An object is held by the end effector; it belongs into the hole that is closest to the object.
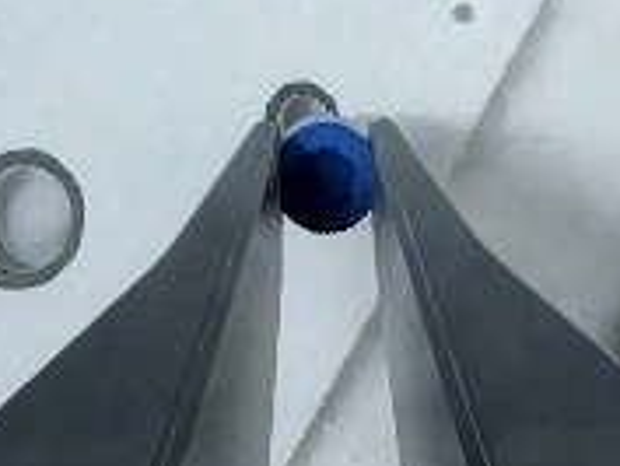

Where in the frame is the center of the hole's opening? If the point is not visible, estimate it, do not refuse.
(302, 121)
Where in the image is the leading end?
(326, 139)
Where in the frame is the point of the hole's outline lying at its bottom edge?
(301, 150)
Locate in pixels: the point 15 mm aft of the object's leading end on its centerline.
(326, 157)
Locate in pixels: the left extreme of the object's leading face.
(298, 139)
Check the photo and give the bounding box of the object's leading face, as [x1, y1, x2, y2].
[298, 110, 354, 167]
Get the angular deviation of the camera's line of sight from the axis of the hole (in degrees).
8
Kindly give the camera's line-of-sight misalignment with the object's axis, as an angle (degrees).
9
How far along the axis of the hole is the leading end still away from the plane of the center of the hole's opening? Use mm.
Can't tell exactly when looking along the axis: roughly 0 to 17 mm. A side view would settle it.
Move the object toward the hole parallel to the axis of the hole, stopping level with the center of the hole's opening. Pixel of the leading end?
(333, 133)
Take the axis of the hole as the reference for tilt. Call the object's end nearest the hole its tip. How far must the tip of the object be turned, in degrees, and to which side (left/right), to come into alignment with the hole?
5 degrees, right
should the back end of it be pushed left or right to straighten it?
left
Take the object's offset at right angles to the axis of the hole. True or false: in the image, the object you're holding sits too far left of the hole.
False
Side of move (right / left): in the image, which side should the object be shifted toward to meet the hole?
Left
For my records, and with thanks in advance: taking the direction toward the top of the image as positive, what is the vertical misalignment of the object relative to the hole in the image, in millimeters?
-2 mm
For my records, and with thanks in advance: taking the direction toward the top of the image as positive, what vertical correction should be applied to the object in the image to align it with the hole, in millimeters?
+2 mm
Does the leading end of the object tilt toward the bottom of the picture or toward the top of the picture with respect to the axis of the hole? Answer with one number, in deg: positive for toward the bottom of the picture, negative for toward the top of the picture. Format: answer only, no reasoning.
-5
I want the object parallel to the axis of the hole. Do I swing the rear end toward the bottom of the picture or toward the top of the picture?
Up
